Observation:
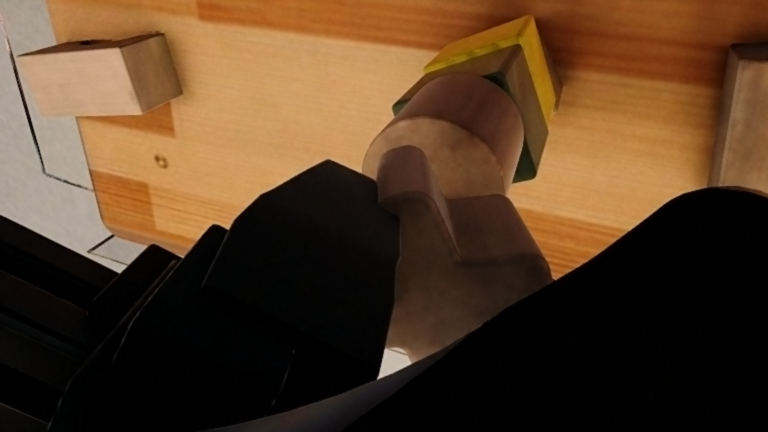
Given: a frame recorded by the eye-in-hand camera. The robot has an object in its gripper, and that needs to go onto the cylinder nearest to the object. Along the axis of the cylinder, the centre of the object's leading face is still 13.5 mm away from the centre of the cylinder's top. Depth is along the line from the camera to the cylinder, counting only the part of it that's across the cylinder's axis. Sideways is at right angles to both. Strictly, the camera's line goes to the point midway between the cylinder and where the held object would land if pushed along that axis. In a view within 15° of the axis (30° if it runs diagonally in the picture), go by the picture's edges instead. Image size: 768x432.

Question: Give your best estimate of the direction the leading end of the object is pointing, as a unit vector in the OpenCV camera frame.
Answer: [0.02, -0.36, 0.93]

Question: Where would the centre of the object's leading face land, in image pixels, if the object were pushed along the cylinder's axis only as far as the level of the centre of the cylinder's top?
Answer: [442, 199]

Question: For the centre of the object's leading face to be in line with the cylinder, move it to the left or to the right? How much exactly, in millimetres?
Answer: 3 mm left

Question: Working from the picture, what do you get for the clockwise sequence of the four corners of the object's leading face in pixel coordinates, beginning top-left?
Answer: [393, 133], [528, 208], [447, 324], [320, 260]

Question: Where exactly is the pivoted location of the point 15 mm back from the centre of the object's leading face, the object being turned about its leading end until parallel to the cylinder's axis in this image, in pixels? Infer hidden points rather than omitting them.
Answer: [393, 286]

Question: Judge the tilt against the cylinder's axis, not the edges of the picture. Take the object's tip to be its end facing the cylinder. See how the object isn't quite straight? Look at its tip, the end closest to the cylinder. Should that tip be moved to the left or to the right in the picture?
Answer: Right

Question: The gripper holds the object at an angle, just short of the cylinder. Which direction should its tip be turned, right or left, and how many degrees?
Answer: Right, 13 degrees

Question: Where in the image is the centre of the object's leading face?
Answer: [422, 235]

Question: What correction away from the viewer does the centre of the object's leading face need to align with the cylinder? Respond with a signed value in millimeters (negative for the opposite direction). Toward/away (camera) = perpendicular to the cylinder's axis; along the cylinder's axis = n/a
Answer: -1

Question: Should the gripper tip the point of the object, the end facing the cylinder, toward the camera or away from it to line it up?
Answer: Toward the camera

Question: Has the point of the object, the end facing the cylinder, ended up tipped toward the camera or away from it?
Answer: Away from it

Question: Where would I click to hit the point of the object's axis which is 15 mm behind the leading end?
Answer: [427, 275]

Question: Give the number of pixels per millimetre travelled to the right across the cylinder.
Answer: 5.3

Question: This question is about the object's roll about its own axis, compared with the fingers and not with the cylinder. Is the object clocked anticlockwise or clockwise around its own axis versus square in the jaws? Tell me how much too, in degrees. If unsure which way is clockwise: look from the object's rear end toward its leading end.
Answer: 1° anticlockwise

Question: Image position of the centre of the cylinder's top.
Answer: [429, 189]
